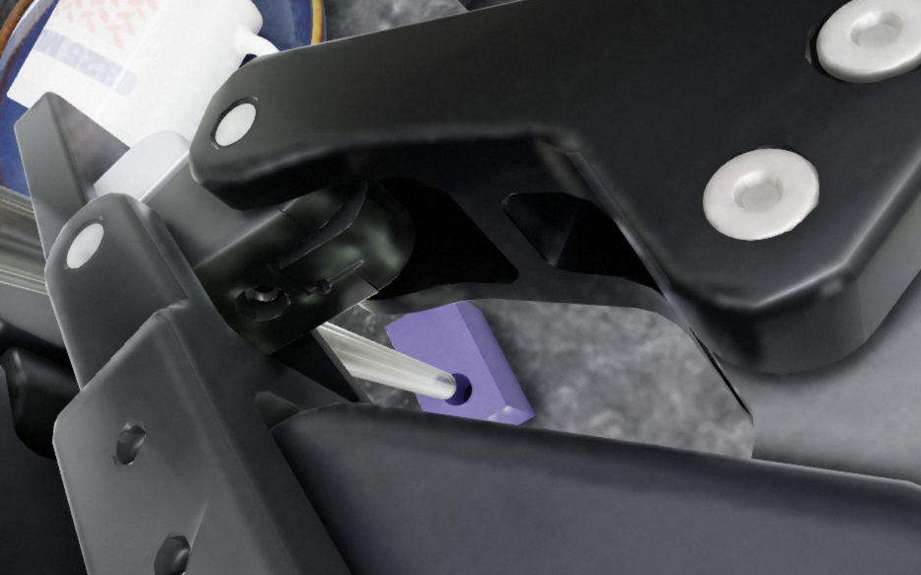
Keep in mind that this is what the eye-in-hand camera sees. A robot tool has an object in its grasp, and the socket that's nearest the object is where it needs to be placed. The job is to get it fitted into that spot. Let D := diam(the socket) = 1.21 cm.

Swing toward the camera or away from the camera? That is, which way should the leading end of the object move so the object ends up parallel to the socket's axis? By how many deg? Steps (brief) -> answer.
If it were straight, the object would be seen about 21° from end-on
It's seen about 15° from end-on
Its back end leans 21 - 15 = 6° toward the camera, so its leading end points away from the camera
Answer: toward, 6°
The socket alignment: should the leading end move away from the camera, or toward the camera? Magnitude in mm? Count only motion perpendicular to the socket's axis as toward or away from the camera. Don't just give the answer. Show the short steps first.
Leading end at (443, 385), socket at (456, 389)
Gap along the axis ≈ 1.4 mm
Pushed straight in, it lands at (444, 386)
Its miss has a component of 12.2 px away from the camera
Scale that way ≈ 2.52 px/mm
Offset = 12.2 / 2.52 = 4.8 mm
Answer: toward, 4.8 mm
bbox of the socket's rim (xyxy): [441, 373, 471, 405]
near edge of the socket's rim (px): (471, 394)
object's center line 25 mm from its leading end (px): (425, 379)
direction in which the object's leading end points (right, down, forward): [0.24, 0.21, 0.95]
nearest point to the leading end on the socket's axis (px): (455, 388)
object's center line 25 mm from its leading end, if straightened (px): (418, 377)
